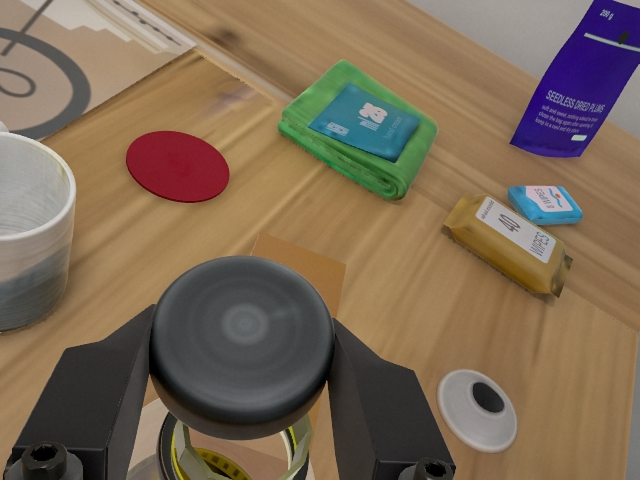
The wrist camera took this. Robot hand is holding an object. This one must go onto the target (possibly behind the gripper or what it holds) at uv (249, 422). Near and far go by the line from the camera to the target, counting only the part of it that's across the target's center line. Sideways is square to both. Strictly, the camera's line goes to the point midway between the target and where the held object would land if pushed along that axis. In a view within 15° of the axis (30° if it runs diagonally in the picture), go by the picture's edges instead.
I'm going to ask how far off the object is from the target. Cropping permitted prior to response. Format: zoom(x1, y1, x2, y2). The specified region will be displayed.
zoom(10, 120, 370, 480)
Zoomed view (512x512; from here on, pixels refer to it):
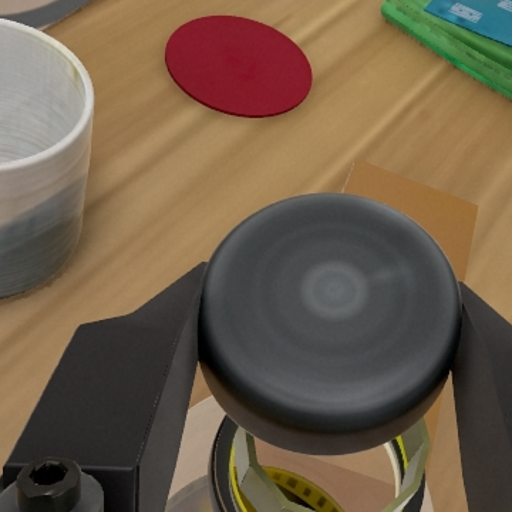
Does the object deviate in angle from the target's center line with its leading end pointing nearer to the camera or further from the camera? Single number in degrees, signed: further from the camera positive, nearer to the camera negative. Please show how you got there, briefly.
Leading end at (328, 331)
10 mm back along its center line: (333, 301)
If it were straight, that would be at (345, 296)
The difference has a component of 8.6 px nearer to the camera
At about 5.32 px/mm, that's 8.6 / 5.32 = 1.6 mm
Its rear end leans asin(1.6 / 10) = 9° that way, so its leading end points further from the camera
=> 9
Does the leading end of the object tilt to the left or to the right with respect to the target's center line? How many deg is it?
8 degrees right
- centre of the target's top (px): (340, 429)
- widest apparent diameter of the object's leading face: 257 px
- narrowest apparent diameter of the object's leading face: 231 px
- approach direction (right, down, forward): [-0.34, 0.65, 0.67]
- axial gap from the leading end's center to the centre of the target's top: 27.3 mm
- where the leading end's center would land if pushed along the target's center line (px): (290, 411)
